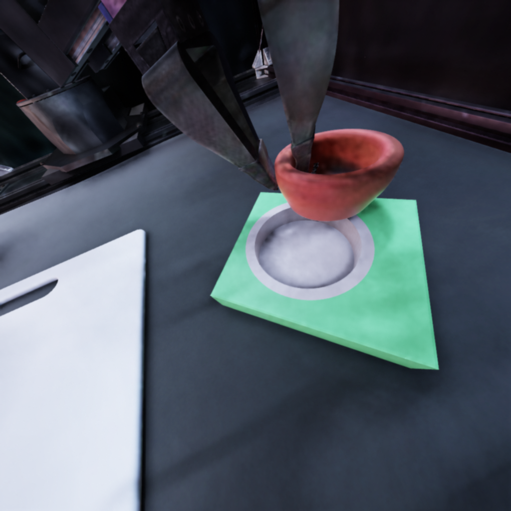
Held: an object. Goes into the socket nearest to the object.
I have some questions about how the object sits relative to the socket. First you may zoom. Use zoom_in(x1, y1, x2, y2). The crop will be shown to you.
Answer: zoom_in(160, 120, 420, 380)
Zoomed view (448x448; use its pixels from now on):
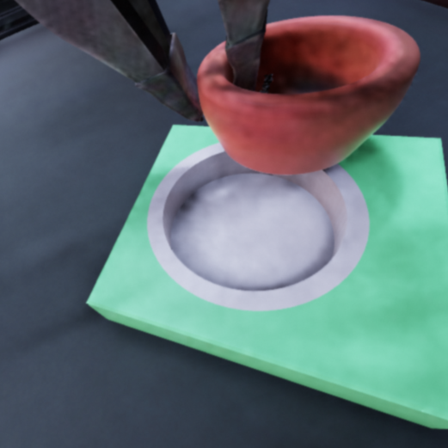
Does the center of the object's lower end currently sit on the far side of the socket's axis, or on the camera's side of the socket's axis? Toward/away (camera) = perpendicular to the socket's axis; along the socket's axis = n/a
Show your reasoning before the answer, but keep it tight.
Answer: Leading end at x=285, y=134, socket at x=247, y=208
Gap along the axis ≈ 10.0 mm
Pushed straight in, it lands at x=282, y=152
Its miss has a component of 57.2 px away from the camera
Scale that way ≈ 1.74 px/mm
Offset = 57.2 / 1.74 = 32.9 mm
Answer: Far side
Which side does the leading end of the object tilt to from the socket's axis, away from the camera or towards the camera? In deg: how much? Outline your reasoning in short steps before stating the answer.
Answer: Leading end at x=285, y=134
30 mm back along its center line: x=296, y=59
If it were straight, that would be at x=297, y=63
The difference has a component of 4.8 px away from the camera
At about 1.62 px/mm, that's 4.8 / 1.62 = 3.0 mm
Its upper end leans asin(3.0 / 30) = 6° that way, so its leading end points towards the camera
Answer: Towards, 6°
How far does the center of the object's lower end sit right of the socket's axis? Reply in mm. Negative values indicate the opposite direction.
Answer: 11.7
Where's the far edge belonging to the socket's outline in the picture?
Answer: x=256, y=147
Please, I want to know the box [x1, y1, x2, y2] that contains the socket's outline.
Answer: [162, 147, 347, 290]
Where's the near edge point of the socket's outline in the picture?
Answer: x=236, y=289
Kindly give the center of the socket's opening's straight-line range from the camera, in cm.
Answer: 12.5 cm
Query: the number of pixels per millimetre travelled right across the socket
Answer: 2.5
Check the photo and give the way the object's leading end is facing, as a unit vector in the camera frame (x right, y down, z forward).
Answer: [0.20, 0.61, 0.77]
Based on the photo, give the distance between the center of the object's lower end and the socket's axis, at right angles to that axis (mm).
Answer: 34.9 mm
